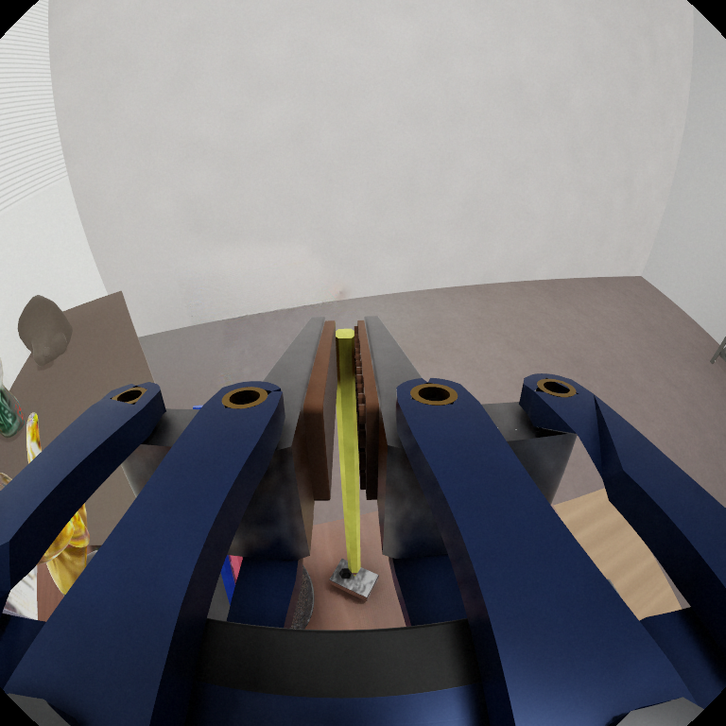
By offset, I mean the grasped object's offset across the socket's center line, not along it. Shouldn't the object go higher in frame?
Yes
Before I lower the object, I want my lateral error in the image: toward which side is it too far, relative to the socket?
The right.
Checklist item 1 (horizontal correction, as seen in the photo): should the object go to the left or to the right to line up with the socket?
Left
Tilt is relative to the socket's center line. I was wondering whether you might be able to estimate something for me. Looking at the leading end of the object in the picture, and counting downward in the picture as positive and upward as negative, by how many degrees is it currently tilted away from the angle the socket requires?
+12°
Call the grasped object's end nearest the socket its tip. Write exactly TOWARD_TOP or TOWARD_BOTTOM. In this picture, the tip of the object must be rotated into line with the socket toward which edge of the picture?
TOWARD_TOP
